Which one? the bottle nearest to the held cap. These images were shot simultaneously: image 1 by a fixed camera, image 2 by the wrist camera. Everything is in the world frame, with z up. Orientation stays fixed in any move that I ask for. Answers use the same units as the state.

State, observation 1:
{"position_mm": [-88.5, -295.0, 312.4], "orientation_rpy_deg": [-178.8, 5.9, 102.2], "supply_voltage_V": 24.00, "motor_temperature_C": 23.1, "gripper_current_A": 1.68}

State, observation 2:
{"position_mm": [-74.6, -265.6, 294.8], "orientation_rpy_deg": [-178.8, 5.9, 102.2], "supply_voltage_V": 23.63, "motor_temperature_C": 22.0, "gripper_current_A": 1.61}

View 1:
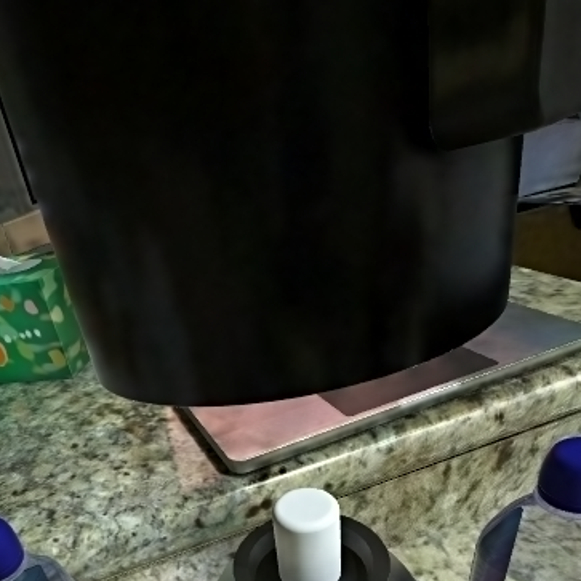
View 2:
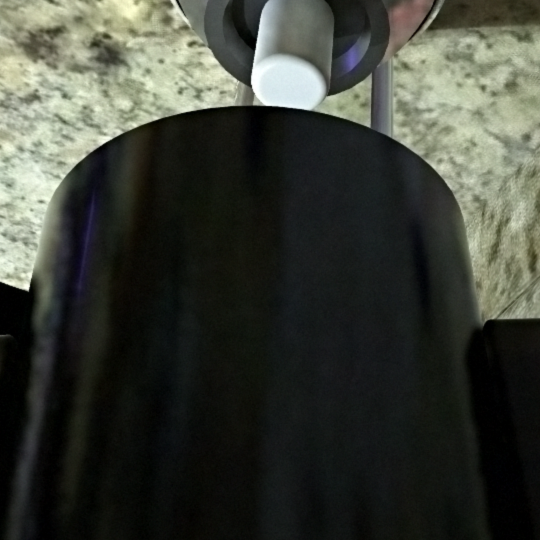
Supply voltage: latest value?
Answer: 23.63 V
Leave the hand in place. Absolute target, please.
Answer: [-74.6, -265.6, 294.8]
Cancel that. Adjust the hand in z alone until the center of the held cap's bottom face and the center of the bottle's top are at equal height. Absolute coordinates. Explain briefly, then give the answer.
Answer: Now at [-74.6, -265.6, 294.8]
Move by [0.0, 0.0, -34.5]
x: -74.6 + 0.0 = -74.6
y: -265.6 + 0.0 = -265.6
z: 294.8 - 34.5 = 260.3
Answer: [-74.6, -265.6, 260.3]
